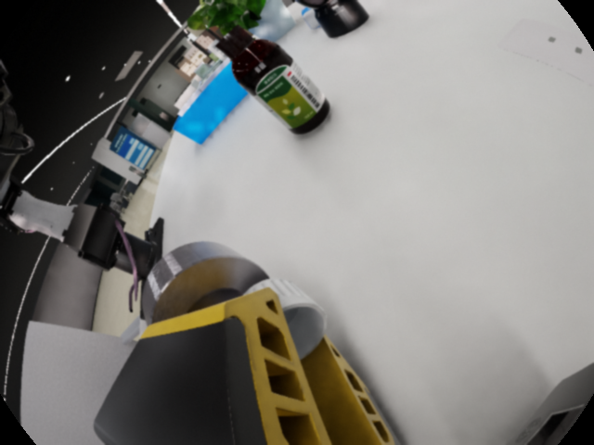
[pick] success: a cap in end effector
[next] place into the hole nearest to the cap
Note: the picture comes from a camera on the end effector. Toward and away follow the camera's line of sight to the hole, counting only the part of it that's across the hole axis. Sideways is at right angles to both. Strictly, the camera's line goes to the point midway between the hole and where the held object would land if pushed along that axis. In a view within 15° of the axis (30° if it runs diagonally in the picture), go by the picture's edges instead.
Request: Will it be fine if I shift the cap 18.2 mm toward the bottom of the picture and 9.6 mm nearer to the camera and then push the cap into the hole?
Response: Not yet. Tilt the cap's back end 13 degrees toward the top of the picture and 5 degrees further from the camera, pivoting on its leading end. Then make that move, and slide it straight in.
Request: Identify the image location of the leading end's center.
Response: [269, 307]
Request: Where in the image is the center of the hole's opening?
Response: [220, 323]
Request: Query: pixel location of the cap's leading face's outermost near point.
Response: [249, 285]
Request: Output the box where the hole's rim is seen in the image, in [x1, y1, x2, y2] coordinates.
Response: [182, 288, 253, 354]
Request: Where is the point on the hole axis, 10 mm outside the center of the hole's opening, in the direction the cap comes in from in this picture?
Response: [232, 337]
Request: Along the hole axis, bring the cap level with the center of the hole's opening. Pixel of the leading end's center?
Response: [263, 303]
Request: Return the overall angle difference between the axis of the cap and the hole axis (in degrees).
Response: 14 degrees
